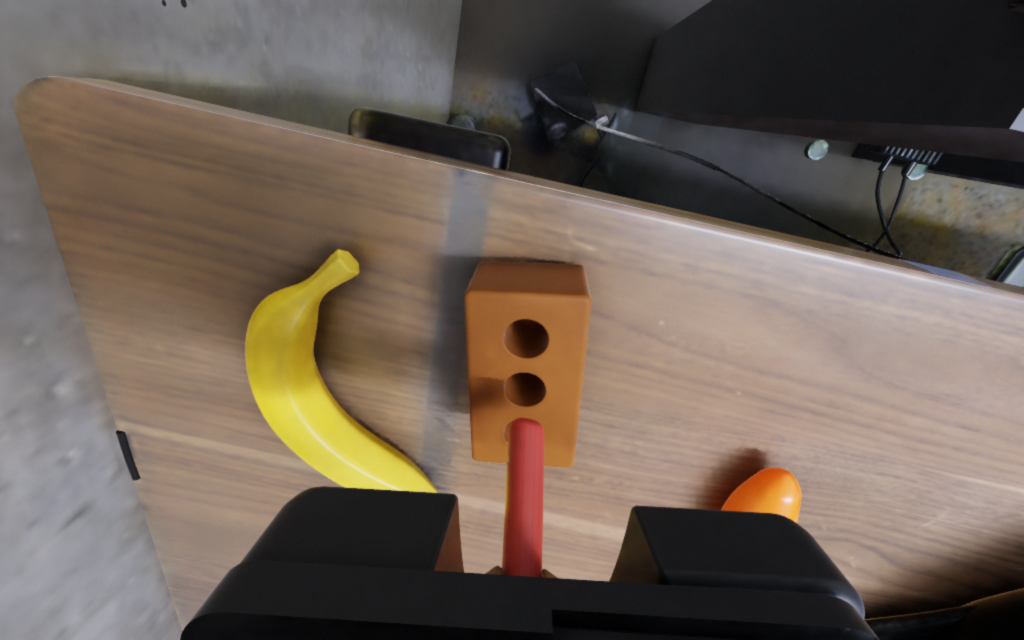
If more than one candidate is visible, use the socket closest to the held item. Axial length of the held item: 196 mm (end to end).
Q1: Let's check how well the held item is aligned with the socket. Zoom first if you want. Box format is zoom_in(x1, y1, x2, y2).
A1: zoom_in(420, 290, 700, 570)
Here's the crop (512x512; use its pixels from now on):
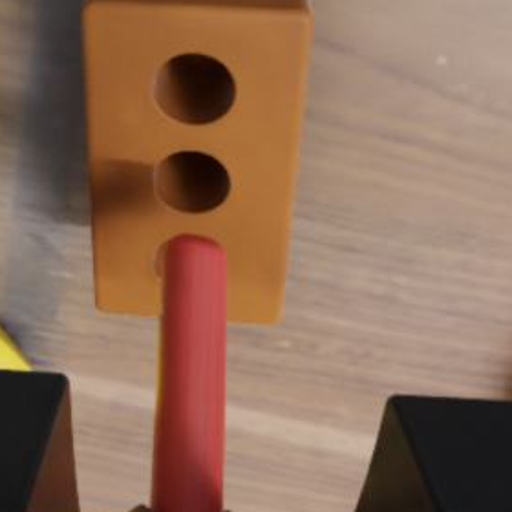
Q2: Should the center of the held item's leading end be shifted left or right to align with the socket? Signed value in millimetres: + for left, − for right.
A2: +2.2
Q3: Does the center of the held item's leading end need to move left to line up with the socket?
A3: yes
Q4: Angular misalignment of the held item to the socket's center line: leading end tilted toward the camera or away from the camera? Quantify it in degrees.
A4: toward, 19.7 degrees
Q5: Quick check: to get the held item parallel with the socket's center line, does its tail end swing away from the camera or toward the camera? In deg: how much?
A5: toward, 19.7 degrees
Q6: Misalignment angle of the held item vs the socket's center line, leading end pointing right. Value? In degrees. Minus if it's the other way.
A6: +1.7
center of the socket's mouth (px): (190, 183)
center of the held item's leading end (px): (194, 240)
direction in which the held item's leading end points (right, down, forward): [0.13, -0.72, 0.68]
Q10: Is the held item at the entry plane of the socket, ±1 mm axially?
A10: no
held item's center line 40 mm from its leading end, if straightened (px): (183, 383)
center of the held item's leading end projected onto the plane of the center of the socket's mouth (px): (199, 184)
